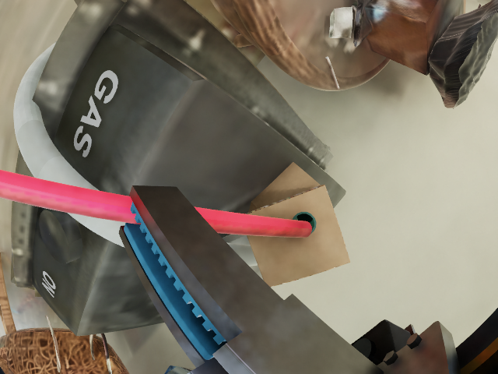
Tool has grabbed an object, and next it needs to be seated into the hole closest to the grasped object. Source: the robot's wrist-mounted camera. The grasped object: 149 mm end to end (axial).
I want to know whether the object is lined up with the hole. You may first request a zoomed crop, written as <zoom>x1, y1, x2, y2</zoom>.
<zoom>250, 180, 350, 280</zoom>
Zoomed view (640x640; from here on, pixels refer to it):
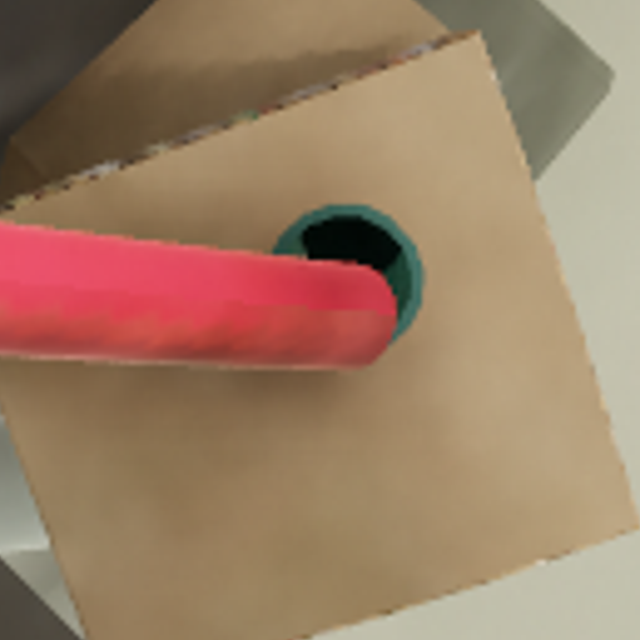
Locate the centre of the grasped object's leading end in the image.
[351, 317]
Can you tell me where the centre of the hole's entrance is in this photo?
[345, 282]
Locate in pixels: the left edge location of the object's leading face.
[307, 317]
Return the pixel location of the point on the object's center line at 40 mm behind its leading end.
[44, 291]
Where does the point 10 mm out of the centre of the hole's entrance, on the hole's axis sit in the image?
[342, 300]
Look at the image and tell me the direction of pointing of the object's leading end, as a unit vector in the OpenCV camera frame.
[0.74, 0.18, 0.65]
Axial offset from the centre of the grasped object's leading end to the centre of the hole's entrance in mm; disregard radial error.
Hard to tell from nearly end-on: roughly 0 to 9 mm. A side view would help.
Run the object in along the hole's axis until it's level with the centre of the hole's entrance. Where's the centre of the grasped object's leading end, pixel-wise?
[352, 309]
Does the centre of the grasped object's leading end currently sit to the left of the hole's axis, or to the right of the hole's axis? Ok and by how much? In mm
right, 1 mm
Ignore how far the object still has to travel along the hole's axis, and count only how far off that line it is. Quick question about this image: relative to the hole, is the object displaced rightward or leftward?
It's displaced rightward.
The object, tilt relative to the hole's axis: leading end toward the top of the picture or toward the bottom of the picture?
down
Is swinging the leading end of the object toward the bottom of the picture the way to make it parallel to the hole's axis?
no
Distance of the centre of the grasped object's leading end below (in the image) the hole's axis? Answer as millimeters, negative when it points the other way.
3
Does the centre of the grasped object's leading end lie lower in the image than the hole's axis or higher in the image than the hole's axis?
lower
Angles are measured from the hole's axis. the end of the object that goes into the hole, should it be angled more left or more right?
left
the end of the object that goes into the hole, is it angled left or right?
right
